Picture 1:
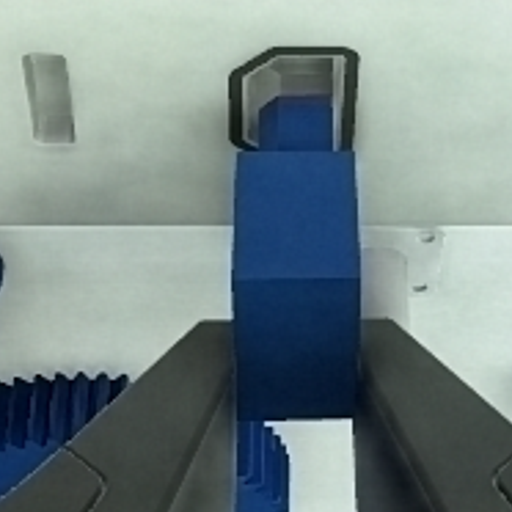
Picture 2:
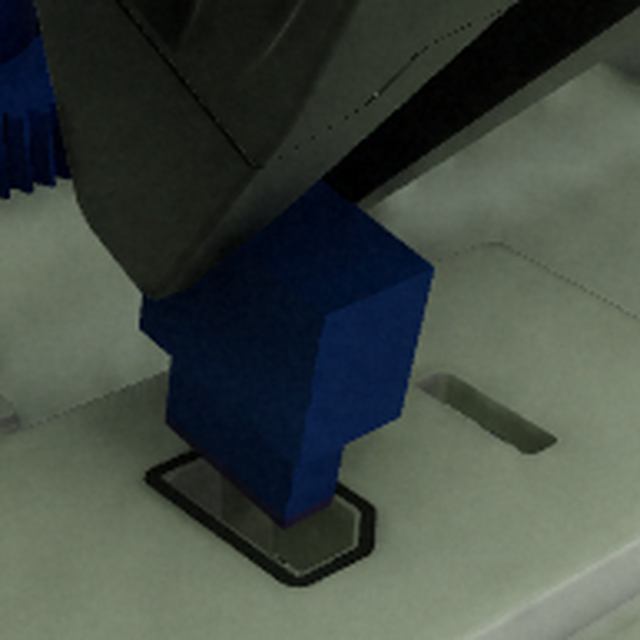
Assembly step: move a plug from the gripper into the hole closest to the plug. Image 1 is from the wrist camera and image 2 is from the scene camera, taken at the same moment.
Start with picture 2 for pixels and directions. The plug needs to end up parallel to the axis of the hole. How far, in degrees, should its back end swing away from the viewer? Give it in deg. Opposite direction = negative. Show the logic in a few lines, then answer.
If it were straight, the plug would be seen about 55° from end-on
It's seen about 48° from end-on
Its back end leans 55 - 48 = 7° toward the viewer, so its leading end points away from the viewer
So: +7

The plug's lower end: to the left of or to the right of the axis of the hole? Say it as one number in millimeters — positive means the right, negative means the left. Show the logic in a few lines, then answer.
Leading end at [256, 459], hole at [268, 503]
Gap along the axis ≈ 4.0 mm
Pushed straight in, it lands at [255, 494]
Its miss has a component of 12.9 px to the left
Scale that way ≈ 10.9 px/mm
Offset = 12.9 / 10.9 = 1.2 mm
So: -1.2

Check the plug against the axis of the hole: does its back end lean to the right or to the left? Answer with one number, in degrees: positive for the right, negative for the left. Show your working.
Leading end at [256, 459]
20 mm back along its center line: [283, 281]
If it were straight, that would be at [257, 262]
The difference has a component of 26.5 px to the right
At about 12.07 px/mm, that's 26.5 / 12.07 = 2.2 mm
Its back end leans asin(2.2 / 20) = 6° that way, so its leading end points to the left
So: +6

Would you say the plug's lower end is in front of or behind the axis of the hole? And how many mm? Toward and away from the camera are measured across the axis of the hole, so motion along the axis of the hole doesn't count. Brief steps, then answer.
Picture 2: leading end at [256, 459], hole at [268, 503]
Picture 1: leading end at [295, 150], hole at [295, 110]
Let g be the gap along the axis, d the offset away from picture 2's camera, and s the offset to the right in picture 2
s ≈ -1.2 mm
In picture 2 it looks 4.0 mm out along the axis: 0.81 g + 0.59 d = 4.0
In picture 1 it looks 0.1 mm across the axis (right is positive): -0.66 d - 0.75 s = 0.1
Solving: g = 4.1 mm, d = 1.2 mm
So: behind, 1.2 mm
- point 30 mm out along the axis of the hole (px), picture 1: [294, 368]
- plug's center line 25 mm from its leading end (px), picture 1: [296, 341]
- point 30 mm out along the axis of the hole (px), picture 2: [272, 203]
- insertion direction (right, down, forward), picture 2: [-0.09, 0.75, 0.65]
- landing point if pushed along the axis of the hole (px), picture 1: [295, 119]
